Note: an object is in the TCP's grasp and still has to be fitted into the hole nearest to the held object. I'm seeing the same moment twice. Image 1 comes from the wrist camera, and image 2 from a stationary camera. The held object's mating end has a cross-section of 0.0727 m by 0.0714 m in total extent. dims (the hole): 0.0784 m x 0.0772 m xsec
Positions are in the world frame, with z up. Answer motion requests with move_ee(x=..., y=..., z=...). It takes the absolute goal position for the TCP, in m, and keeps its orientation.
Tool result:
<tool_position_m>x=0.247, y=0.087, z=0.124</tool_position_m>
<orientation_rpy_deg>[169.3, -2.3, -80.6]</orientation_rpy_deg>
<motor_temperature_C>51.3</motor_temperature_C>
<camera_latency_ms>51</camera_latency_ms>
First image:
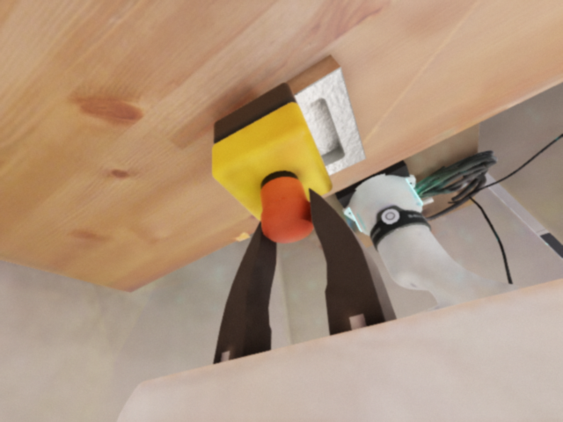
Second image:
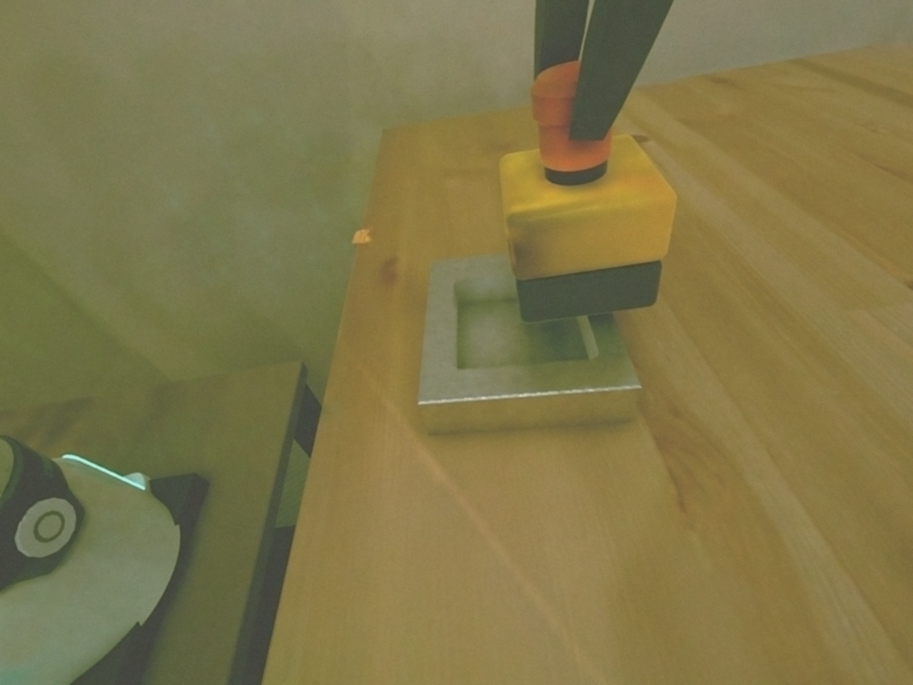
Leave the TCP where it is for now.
move_ee(x=0.247, y=0.087, z=0.124)
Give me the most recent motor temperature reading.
51.3 C
